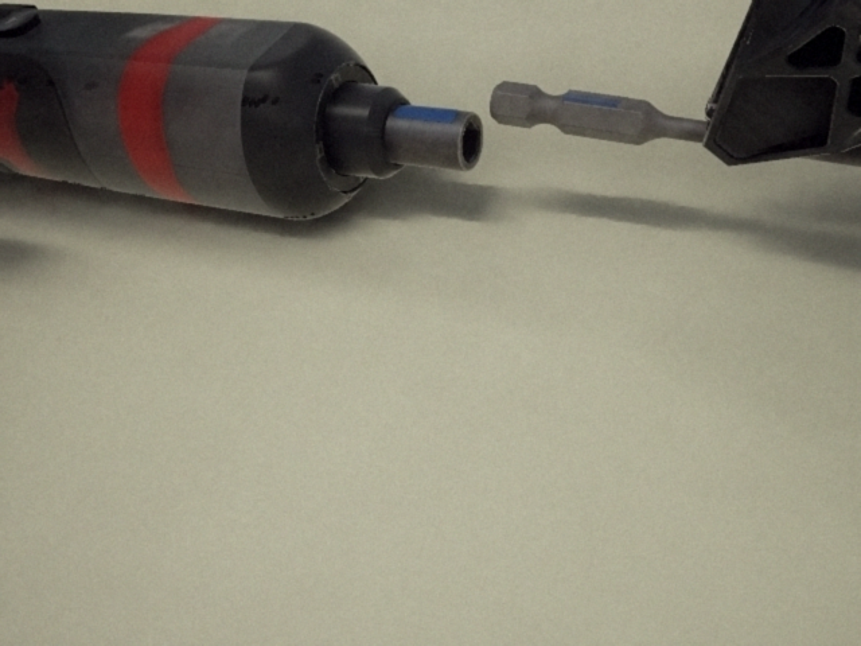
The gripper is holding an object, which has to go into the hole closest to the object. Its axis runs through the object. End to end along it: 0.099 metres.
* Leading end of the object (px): (495, 101)
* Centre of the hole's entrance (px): (471, 142)
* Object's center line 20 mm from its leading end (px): (611, 118)
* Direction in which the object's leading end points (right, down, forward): [-0.91, -0.22, 0.36]
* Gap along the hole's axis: 4.6 mm
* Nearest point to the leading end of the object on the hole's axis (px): (496, 144)
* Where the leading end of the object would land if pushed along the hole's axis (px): (470, 99)
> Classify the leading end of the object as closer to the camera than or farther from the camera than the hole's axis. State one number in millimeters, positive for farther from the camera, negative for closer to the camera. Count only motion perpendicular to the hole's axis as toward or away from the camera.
-2.4
